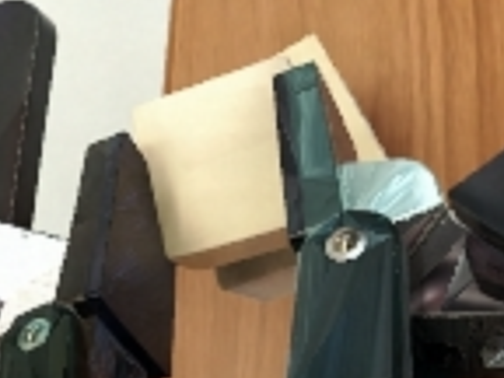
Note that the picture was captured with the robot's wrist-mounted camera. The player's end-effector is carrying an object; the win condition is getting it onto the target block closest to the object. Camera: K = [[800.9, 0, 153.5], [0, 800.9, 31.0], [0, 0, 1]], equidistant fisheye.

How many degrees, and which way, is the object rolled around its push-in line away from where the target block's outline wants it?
4° clockwise.
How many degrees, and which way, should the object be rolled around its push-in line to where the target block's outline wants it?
4° counterclockwise.
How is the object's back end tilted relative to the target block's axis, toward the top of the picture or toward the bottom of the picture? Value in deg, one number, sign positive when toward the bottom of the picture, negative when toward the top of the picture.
0
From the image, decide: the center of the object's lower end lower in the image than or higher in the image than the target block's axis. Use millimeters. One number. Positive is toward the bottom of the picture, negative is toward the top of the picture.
-0.3
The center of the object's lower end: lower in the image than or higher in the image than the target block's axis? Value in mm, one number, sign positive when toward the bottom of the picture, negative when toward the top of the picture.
-0.3
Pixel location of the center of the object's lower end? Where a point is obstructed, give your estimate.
x=249, y=177
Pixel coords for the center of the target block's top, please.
x=265, y=192
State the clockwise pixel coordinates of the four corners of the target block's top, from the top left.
x=178, y=151, x=310, y=94, x=362, y=237, x=218, y=291
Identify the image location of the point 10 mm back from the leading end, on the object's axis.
x=231, y=163
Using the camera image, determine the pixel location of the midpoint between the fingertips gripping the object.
x=222, y=145
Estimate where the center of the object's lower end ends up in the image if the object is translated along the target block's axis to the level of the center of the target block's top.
x=267, y=191
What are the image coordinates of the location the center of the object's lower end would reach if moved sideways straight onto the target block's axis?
x=247, y=179
